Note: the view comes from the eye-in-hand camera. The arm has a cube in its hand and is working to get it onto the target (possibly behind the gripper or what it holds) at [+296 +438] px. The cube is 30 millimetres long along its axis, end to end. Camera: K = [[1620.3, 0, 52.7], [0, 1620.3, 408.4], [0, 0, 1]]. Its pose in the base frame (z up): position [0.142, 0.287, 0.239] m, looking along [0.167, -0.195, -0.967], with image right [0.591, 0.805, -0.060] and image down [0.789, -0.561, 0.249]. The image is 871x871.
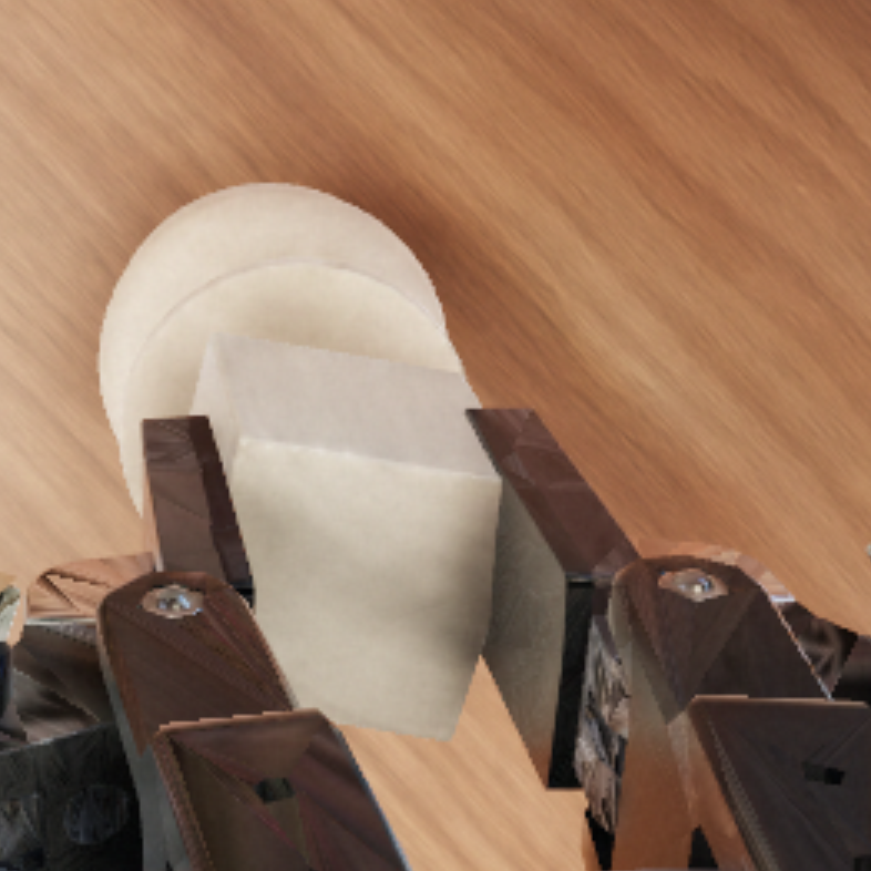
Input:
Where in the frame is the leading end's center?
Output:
(304, 467)
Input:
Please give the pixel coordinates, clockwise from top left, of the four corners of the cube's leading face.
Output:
(210, 325), (463, 371), (393, 599), (154, 558)
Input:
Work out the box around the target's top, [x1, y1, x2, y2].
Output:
[119, 263, 475, 603]
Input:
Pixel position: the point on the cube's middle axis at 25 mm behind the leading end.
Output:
(339, 571)
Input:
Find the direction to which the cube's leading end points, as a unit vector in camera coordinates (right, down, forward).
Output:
[0.01, -0.37, 0.93]
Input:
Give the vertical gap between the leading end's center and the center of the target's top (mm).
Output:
5.2 mm
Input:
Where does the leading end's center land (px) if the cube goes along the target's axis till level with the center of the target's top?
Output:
(300, 454)
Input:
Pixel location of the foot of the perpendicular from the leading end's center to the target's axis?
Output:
(300, 451)
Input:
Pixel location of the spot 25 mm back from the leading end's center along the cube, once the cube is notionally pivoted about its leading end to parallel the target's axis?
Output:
(328, 540)
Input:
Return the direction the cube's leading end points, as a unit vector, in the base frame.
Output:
[-0.14, 0.04, -0.99]
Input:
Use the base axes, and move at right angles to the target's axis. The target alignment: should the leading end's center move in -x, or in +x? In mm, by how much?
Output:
-x, 1.9 mm
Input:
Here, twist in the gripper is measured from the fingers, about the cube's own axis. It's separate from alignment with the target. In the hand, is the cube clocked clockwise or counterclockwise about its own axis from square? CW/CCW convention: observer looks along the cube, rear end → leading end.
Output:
Clockwise
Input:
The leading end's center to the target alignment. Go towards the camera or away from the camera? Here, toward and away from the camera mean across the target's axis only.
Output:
Towards
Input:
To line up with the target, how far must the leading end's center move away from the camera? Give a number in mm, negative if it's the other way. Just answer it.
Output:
-2.0
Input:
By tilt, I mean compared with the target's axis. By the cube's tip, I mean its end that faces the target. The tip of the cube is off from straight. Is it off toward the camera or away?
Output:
toward
